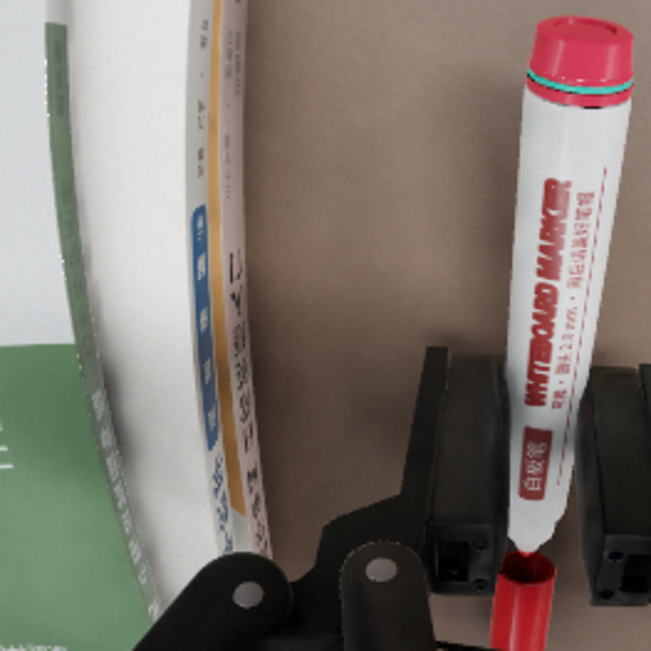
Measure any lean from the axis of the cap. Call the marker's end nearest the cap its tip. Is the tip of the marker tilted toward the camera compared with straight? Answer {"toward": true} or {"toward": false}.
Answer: {"toward": false}

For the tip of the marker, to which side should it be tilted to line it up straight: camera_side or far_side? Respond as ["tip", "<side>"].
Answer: ["tip", "camera_side"]

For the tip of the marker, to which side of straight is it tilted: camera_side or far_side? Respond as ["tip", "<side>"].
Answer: ["tip", "far_side"]
